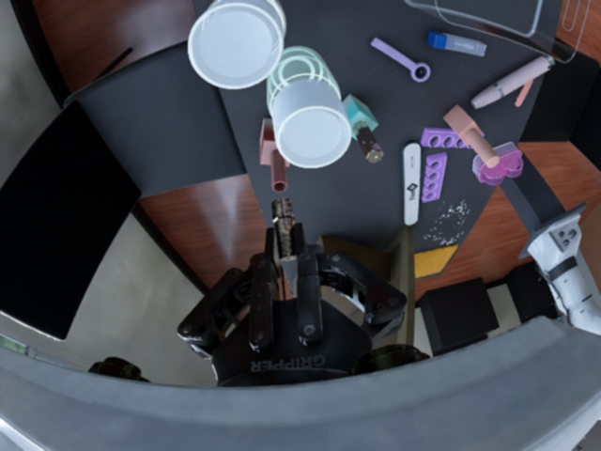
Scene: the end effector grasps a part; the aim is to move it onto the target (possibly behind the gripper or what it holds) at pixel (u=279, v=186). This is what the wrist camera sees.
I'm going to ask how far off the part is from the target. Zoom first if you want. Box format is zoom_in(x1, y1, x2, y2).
zoom_in(240, 160, 350, 270)
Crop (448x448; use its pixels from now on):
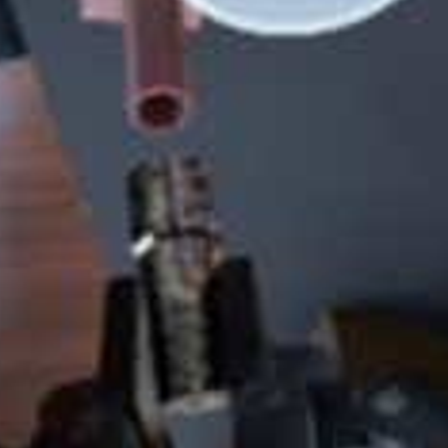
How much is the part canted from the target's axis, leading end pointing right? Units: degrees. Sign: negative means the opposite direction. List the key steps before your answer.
Leading end at [167, 174]
30 mm back along its center line: [187, 314]
If it were straight, that would be at [176, 295]
The difference has a component of 9.5 px right
At about 5.32 px/mm, that's 9.5 / 5.32 = 1.8 mm
Its rear end leans asin(1.8 / 30) = 3° that way, so its leading end points left
Answer: -3
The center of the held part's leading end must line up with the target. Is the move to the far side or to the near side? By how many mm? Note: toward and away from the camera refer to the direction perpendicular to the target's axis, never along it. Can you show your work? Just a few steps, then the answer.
Leading end at [167, 174], target at [160, 111]
Gap along the axis ≈ 9.9 mm
Pushed straight on, it lands at [164, 139]
Its miss has a component of 28.6 px to the far side
Scale that way ≈ 3.42 px/mm
Offset = 28.6 / 3.42 = 8.4 mm
Answer: Near side, 8.4 mm
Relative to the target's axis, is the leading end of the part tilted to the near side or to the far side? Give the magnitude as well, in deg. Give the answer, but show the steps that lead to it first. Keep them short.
Leading end at [167, 174]
30 mm back along its center line: [187, 314]
If it were straight, that would be at [176, 295]
The difference has a component of 24.7 px to the far side
At about 3.06 px/mm, that's 24.7 / 3.06 = 8.1 mm
Its rear end leans asin(8.1 / 30) = 16° that way, so its leading end points to the near side
Answer: Near side, 16°
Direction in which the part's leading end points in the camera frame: [-0.16, -0.92, 0.36]
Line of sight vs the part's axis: 64°
